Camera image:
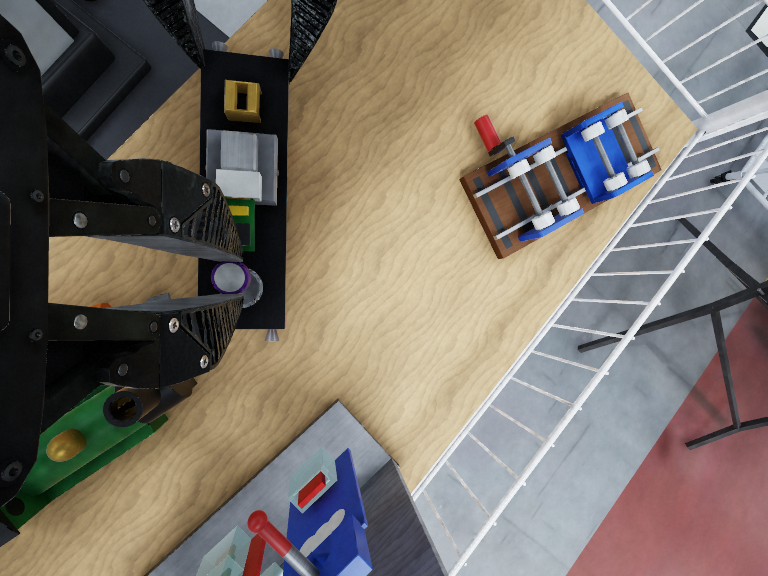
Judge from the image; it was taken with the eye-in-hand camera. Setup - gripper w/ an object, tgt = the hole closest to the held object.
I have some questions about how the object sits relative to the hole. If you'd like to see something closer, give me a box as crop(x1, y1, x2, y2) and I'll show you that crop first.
crop(190, 220, 300, 330)
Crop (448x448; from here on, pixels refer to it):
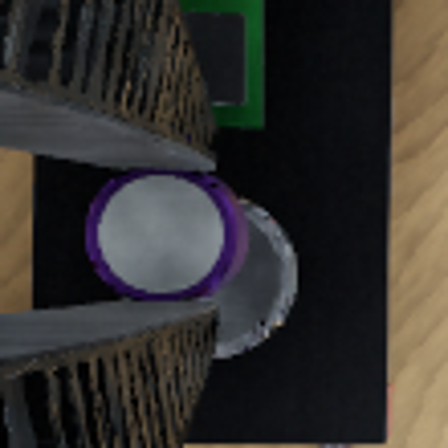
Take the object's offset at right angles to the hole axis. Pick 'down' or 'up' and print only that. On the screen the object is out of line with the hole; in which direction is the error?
up
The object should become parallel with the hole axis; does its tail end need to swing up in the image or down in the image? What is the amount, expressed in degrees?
0°
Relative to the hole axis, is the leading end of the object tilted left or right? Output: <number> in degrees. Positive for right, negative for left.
0
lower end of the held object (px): (177, 235)
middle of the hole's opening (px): (205, 275)
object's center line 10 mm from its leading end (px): (161, 234)
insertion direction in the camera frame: [-0.18, -0.01, 0.98]
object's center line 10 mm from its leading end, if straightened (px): (161, 234)
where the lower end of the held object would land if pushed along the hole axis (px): (193, 236)
